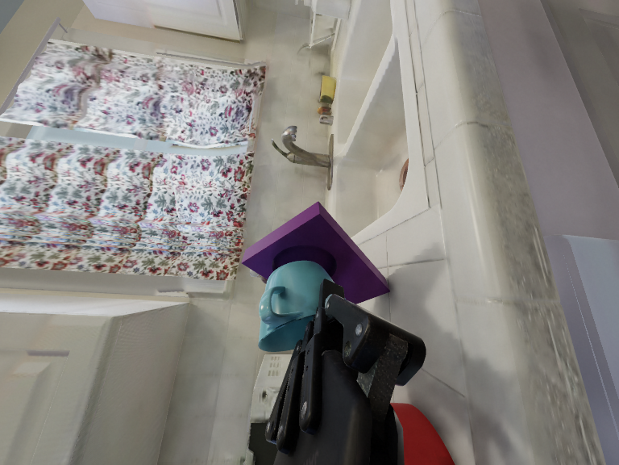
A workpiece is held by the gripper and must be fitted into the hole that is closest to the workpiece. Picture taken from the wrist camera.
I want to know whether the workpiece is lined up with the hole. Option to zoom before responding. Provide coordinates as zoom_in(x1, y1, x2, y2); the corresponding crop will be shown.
zoom_in(220, 180, 380, 340)
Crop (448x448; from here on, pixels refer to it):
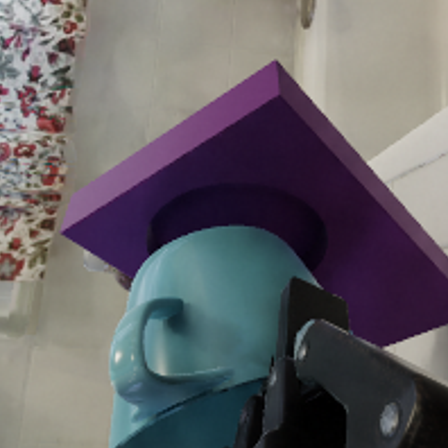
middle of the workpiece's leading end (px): (212, 268)
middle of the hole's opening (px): (237, 246)
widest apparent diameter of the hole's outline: 182 px
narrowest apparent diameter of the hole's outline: 114 px
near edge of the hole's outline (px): (240, 181)
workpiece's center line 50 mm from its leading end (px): (240, 386)
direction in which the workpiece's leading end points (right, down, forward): [-0.26, -0.72, 0.65]
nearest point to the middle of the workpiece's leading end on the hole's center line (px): (237, 267)
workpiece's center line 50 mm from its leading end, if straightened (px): (207, 384)
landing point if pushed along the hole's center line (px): (213, 246)
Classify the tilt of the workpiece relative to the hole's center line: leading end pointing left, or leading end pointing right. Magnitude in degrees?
left, 14.1°
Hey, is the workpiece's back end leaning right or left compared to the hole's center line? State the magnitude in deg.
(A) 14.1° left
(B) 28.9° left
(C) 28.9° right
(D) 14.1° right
D
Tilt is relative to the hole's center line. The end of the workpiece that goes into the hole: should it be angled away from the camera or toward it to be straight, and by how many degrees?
Away from the camera, 6.5°
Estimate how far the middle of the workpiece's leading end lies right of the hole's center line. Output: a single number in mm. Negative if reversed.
-10.7
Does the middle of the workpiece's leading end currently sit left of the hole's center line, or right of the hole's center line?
left
